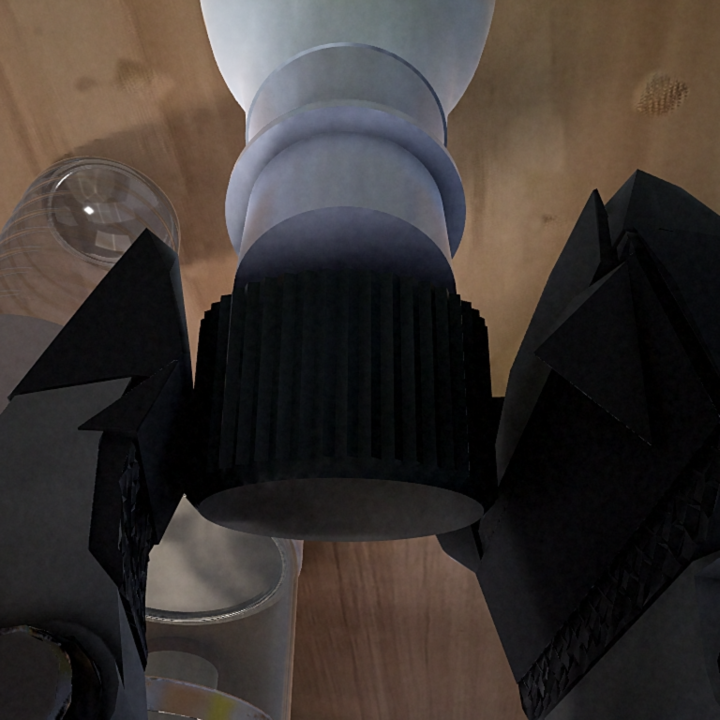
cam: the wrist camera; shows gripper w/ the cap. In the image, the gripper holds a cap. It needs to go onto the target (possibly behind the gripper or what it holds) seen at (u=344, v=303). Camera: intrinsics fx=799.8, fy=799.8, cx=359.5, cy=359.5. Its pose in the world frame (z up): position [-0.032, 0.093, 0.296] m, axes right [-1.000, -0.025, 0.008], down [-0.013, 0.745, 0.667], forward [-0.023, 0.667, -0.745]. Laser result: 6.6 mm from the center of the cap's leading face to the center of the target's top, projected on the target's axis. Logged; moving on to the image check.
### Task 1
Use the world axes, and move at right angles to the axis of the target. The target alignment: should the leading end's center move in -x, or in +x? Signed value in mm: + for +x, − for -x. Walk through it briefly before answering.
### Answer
Move right ≈ 0.1 mm, along [-1.00, 0.00, 0.00]
Move away from the camera ≈ 0.1 mm, along [0.00, 1.00, 0.00]
x: 0.1 × -1.0 + 0.1 × 0.0 = -0.1 mm
So: -0.1
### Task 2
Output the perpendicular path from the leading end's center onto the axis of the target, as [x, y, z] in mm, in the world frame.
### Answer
[-0.1, 0.1, 0.0]
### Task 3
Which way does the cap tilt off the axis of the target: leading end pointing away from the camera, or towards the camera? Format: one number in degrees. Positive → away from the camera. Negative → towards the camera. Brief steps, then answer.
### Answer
If it were straight, the cap would be seen about 40° from end-on
It's seen about 65° from end-on
Its tail end leans 65 - 40 = 25° away from the camera, so its leading end points towards the camera
So: -25
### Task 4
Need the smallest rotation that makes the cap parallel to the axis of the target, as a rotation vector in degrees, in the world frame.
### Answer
[25, 0, 0]
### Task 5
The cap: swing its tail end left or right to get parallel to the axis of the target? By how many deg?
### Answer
0°
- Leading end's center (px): x=344, y=339
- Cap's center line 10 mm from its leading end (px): x=342, y=425
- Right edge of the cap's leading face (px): x=485, y=341
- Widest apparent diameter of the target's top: 222 px
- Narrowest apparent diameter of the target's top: 175 px
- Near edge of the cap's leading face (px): x=344, y=267
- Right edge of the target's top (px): x=456, y=304
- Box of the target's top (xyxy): [234, 207, 456, 383]
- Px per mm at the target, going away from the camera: 6.8
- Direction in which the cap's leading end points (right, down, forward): [0.00, -0.92, 0.40]
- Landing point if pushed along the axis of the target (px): x=344, y=302
